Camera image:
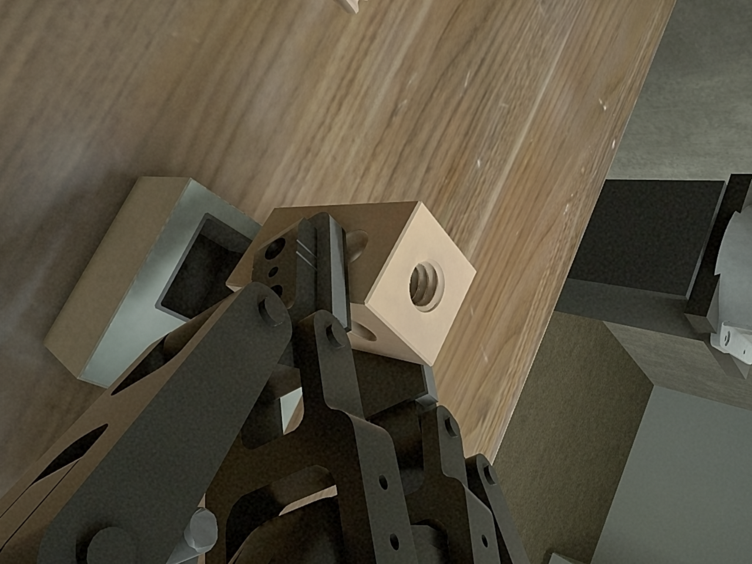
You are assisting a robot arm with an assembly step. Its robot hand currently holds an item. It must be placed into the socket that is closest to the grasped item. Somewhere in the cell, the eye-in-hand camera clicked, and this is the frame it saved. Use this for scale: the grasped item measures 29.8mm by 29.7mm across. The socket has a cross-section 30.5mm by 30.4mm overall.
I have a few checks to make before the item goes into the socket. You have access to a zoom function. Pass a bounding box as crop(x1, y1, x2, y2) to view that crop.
crop(100, 20, 510, 430)
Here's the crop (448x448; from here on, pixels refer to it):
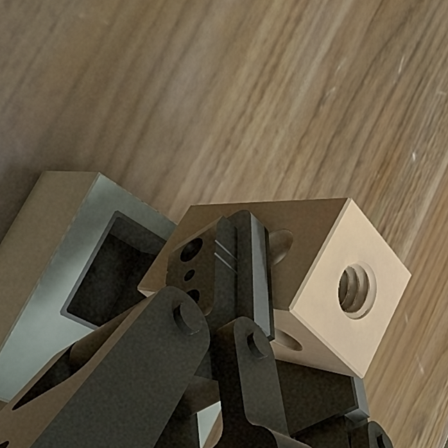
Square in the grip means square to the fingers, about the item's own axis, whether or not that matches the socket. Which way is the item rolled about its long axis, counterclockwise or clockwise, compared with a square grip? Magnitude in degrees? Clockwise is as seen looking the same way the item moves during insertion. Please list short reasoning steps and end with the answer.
Across its leading end, its midline runs from x=172, y=317 to x=223, y=235
Square in the fingers, that would run from x=173, y=318 to x=222, y=234
So it's rolled about 1° clockwise
Answer: Clockwise, 1°
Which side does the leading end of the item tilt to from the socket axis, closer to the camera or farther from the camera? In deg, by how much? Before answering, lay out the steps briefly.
If it were straight, the item would be seen about 33° from end-on
It's seen about 35° from end-on
Its back end leans 35 - 33 = 2° farther from the camera, so its leading end points closer to the camera
Answer: Closer, 2°
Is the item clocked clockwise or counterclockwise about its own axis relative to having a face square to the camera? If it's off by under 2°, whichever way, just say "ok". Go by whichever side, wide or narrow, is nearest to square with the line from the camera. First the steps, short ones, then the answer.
Across its leading end, its midline runs from x=172, y=317 to x=223, y=235
Square to the camera, that would run from x=194, y=325 to x=203, y=225
So it's rolled about 31° clockwise
Answer: Clockwise
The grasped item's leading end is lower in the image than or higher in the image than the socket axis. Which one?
Higher
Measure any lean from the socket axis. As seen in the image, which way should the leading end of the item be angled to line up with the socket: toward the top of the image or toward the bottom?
top
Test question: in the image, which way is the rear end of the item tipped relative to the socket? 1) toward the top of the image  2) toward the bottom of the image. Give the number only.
1
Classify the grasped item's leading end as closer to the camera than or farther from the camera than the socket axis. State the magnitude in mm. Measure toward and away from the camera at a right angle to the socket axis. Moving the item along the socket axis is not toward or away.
Farther, 12.0 mm
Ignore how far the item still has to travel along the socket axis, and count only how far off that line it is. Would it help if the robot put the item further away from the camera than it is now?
No
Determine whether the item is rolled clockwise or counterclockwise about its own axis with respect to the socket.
Clockwise
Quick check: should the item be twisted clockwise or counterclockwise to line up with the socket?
counterclockwise
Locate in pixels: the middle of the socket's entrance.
x=135, y=286
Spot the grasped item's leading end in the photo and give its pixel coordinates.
x=198, y=275
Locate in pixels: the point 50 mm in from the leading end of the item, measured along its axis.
x=320, y=286
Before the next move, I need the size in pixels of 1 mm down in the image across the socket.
3.4
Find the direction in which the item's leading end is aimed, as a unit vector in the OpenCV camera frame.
[-0.70, -0.07, 0.71]
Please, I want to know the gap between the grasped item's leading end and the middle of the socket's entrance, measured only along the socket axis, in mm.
12.5 mm
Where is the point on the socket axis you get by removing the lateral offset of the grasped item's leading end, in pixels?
x=156, y=292
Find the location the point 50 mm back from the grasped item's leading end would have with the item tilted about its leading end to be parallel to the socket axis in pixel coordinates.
x=313, y=303
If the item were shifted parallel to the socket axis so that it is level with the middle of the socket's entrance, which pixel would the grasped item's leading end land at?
x=177, y=269
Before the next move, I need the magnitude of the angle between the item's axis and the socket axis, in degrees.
5°
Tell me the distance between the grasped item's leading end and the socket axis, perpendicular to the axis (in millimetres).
14.5 mm
